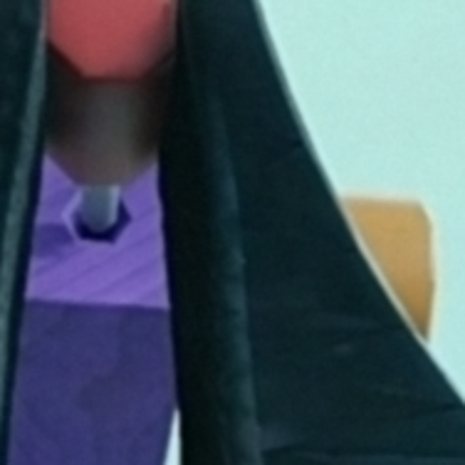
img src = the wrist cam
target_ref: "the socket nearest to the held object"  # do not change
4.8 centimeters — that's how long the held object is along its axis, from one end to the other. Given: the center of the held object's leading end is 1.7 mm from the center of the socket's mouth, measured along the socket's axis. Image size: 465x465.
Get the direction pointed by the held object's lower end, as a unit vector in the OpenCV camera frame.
[-0.03, 0.51, 0.86]

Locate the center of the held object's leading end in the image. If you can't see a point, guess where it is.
(97, 223)

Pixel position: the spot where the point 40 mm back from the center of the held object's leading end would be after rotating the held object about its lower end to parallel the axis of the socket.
(112, 32)

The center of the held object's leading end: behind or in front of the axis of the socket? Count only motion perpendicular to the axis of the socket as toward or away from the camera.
in front

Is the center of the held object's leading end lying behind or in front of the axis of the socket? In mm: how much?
in front, 1.8 mm

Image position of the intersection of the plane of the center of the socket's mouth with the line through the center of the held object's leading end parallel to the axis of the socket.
(97, 230)

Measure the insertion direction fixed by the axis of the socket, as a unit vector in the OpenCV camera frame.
[-0.04, 0.57, 0.82]

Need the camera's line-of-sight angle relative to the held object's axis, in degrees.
23°

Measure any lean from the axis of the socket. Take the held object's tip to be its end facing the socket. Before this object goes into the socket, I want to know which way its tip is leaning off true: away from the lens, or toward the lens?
Away from the lens

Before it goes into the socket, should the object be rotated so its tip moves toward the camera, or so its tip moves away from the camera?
It should be rotated so its tip moves toward the camera.

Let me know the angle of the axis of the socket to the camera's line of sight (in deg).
27°

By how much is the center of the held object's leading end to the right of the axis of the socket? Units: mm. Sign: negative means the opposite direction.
0.3
